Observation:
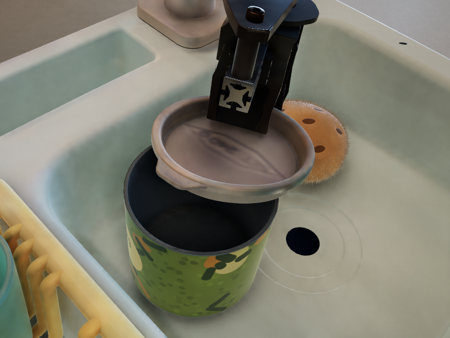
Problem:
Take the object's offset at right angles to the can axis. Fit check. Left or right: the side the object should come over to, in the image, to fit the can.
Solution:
Left

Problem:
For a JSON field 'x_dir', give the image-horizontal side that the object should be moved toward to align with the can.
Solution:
left

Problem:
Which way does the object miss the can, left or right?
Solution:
right

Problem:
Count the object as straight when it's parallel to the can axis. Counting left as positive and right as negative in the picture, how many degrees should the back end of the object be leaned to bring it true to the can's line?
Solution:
2°

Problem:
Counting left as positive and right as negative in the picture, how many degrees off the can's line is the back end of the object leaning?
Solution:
-2°

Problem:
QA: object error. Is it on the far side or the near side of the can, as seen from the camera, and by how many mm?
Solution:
Far side, 10.2 mm

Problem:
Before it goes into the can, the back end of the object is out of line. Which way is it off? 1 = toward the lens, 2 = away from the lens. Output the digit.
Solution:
2
